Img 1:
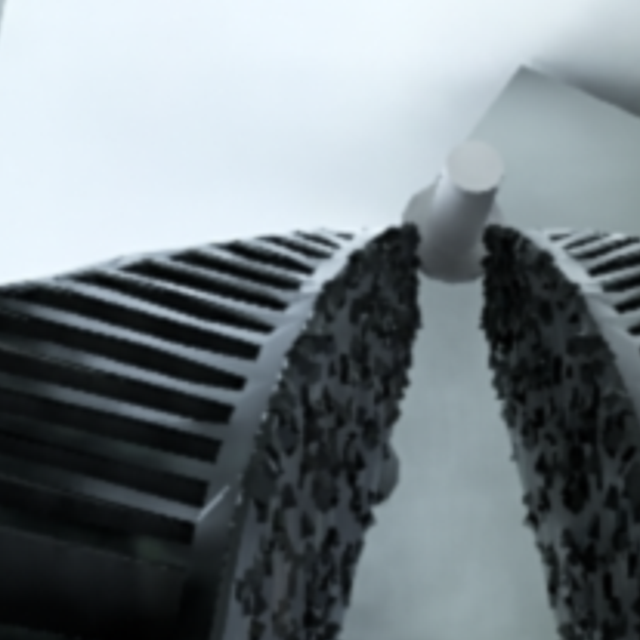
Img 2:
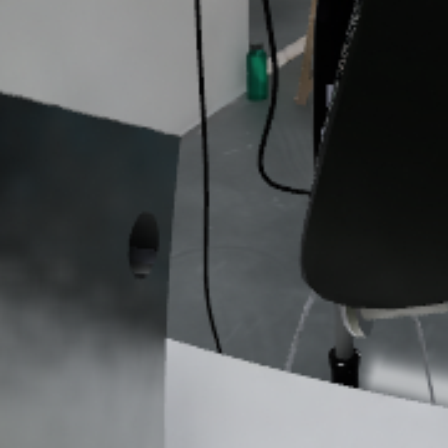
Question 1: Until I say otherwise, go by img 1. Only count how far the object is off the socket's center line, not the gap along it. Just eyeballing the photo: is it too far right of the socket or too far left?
It's too far right.
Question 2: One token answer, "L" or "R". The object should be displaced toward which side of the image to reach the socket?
L
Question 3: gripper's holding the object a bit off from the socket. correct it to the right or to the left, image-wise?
to the left
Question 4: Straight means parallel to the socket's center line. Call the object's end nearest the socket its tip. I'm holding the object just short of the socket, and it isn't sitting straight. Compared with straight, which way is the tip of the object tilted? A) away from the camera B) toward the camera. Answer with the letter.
A
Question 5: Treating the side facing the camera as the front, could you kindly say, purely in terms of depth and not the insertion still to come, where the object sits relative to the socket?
Behind it
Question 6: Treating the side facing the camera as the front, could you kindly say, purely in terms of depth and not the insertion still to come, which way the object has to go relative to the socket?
Toward the front
